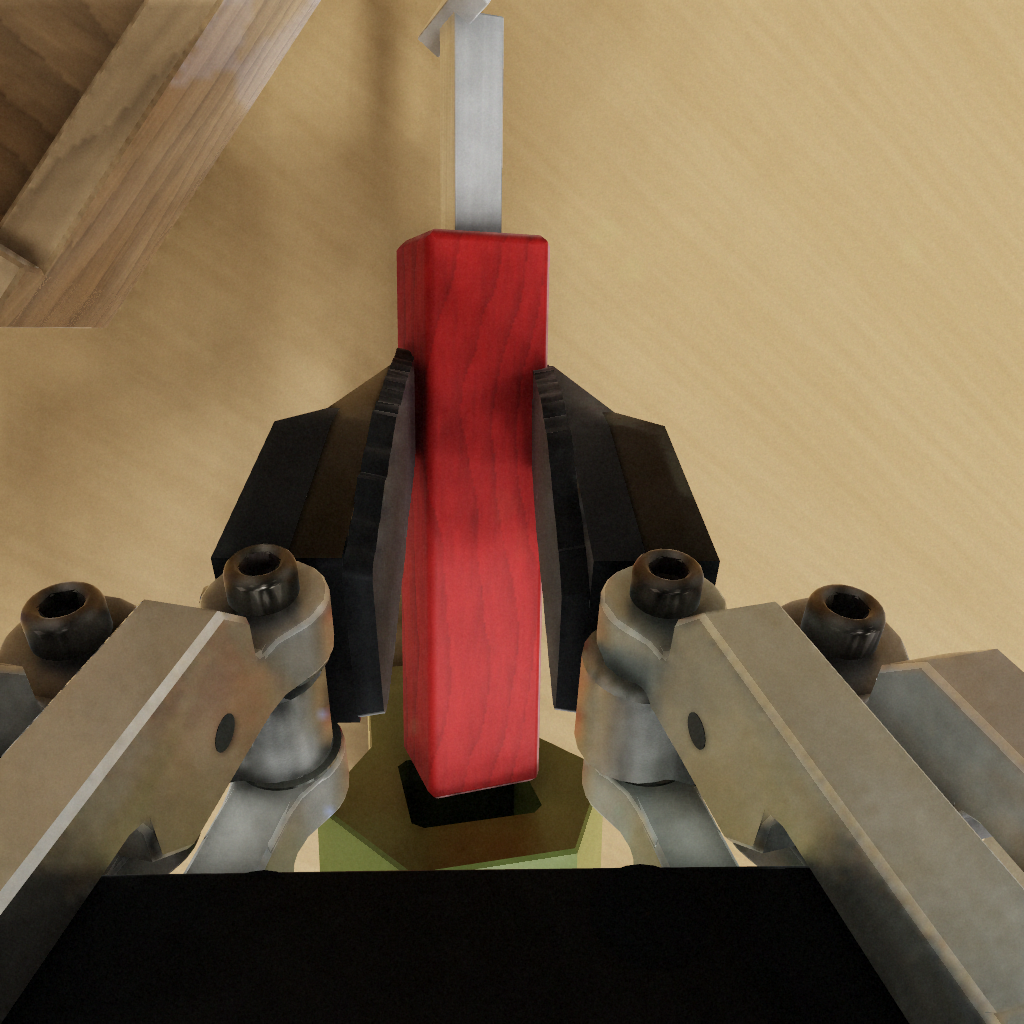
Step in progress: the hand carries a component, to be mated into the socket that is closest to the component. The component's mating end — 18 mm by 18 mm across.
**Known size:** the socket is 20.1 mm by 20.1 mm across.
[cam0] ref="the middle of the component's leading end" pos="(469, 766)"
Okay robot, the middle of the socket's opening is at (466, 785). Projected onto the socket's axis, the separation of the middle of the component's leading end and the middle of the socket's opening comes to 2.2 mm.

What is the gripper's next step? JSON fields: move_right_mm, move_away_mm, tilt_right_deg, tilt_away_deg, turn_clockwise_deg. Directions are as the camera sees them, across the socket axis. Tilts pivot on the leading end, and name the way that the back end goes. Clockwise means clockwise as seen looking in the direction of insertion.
{"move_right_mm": -0.4, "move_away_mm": -2.0, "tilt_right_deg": 0, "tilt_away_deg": 0, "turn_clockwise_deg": 7}
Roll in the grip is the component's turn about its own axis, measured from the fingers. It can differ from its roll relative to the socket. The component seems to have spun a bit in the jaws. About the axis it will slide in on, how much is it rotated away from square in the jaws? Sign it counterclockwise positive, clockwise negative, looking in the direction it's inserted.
19°
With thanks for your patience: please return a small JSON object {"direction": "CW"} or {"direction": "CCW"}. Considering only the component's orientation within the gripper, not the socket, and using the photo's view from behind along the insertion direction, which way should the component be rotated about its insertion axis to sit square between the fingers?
{"direction": "CW"}
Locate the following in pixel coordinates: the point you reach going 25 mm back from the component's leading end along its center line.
(469, 619)
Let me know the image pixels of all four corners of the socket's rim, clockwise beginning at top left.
(396, 761), (511, 747), (545, 811), (413, 829)
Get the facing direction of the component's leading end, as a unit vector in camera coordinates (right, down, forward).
[-0.01, 0.98, 0.21]
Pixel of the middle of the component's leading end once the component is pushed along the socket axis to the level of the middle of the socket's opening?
(469, 778)
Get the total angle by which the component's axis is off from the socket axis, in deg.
1 deg
